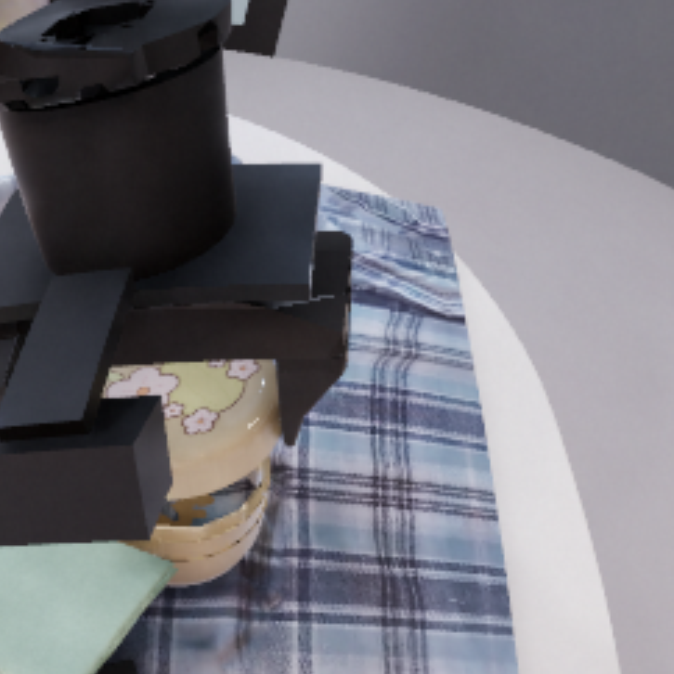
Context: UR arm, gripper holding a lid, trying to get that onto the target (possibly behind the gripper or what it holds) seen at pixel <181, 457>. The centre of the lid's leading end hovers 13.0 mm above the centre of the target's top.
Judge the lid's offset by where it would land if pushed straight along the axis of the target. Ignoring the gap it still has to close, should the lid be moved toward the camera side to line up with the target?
Yes
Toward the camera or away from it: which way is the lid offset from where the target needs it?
Away
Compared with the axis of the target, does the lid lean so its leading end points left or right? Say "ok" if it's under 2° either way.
Right
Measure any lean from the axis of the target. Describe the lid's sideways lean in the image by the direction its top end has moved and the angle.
Left, 13°
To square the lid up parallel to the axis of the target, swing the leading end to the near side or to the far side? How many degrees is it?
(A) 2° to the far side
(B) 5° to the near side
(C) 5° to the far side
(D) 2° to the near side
C
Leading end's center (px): [185, 423]
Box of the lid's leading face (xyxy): [90, 360, 283, 499]
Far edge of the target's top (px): [186, 392]
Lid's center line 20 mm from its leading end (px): [176, 385]
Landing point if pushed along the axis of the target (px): [184, 444]
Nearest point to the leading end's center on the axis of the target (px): [182, 436]
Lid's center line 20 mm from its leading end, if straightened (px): [188, 388]
